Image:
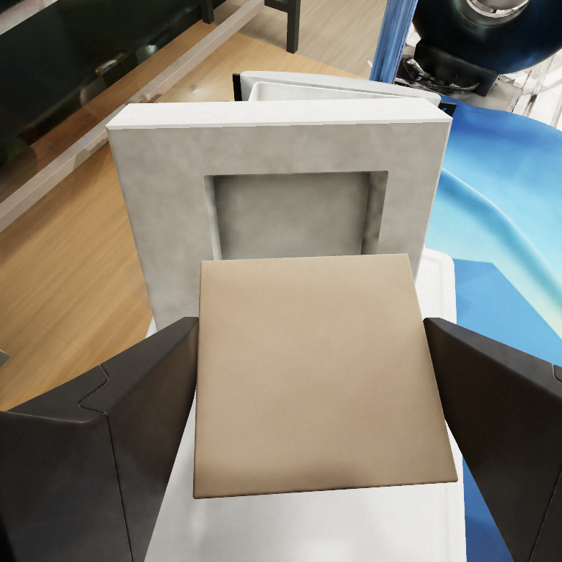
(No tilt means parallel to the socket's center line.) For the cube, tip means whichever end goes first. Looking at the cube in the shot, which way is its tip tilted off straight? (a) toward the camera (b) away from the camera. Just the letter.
a

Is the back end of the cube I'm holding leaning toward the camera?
No.

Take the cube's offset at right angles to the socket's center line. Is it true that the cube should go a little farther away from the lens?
No

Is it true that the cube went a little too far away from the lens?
Yes

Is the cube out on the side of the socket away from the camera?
Yes

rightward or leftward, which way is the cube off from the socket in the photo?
leftward

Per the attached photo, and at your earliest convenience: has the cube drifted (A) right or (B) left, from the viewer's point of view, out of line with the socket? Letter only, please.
B

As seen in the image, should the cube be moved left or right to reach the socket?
Right
